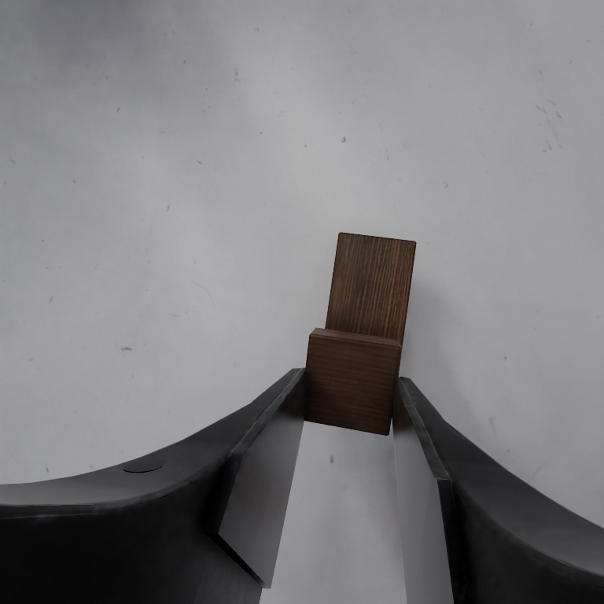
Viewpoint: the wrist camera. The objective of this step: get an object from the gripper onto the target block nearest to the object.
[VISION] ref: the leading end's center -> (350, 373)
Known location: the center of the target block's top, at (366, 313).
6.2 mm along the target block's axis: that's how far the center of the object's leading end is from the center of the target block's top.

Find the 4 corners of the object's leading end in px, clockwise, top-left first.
(315, 326), (398, 338), (386, 419), (305, 405)
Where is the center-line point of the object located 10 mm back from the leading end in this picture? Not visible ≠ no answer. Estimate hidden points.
(349, 381)
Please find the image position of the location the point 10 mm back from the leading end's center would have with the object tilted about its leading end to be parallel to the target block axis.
(351, 377)
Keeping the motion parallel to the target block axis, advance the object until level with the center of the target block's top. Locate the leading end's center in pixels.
(350, 370)
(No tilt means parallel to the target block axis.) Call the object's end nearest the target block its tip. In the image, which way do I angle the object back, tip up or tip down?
Tip down
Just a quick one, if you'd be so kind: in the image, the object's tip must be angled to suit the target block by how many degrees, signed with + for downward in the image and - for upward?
+8°
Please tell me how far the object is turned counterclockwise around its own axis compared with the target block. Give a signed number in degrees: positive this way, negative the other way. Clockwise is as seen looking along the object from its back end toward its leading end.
1
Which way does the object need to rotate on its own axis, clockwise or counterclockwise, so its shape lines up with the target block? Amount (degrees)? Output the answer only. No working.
Clockwise, 1°
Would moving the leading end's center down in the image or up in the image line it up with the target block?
Up
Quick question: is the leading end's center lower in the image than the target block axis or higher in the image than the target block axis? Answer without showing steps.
Lower
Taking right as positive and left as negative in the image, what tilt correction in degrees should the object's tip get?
-4°
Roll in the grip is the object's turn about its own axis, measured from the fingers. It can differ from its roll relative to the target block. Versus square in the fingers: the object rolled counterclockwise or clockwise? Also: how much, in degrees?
Clockwise, 6°
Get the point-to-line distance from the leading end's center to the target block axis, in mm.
22.5 mm
